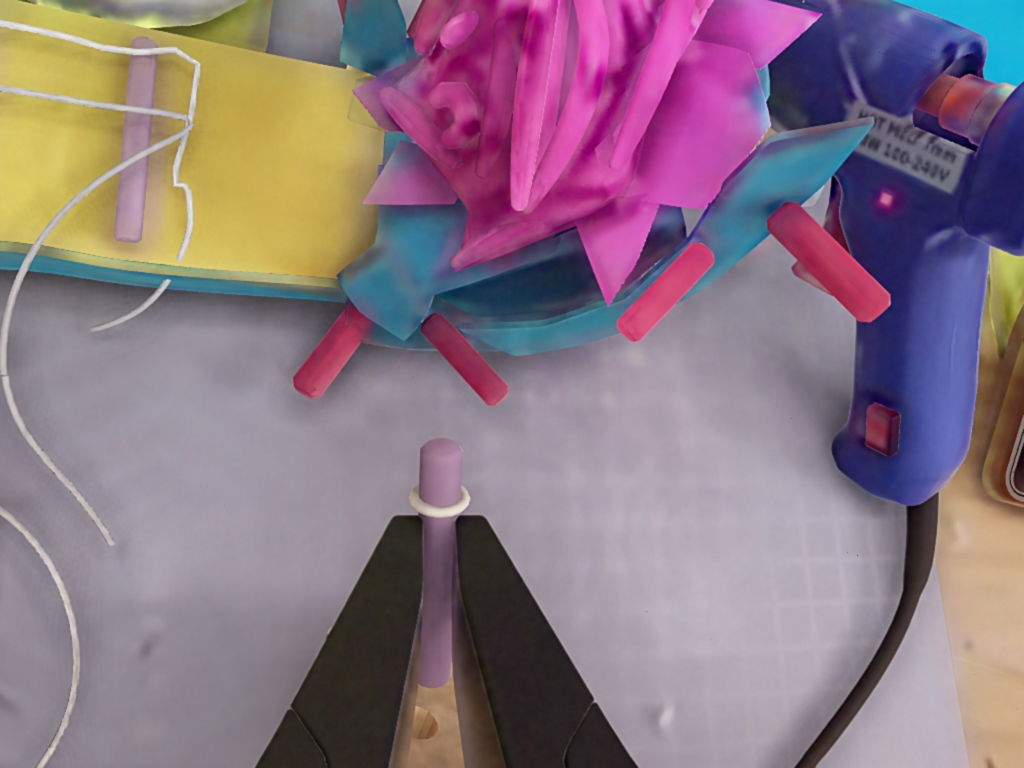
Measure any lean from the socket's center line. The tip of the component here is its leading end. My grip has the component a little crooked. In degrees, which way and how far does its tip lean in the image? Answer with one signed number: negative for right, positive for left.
-14°

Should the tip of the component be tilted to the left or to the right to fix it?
The tip should be tilted to the left.

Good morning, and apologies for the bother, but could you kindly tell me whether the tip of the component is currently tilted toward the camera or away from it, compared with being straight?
Away
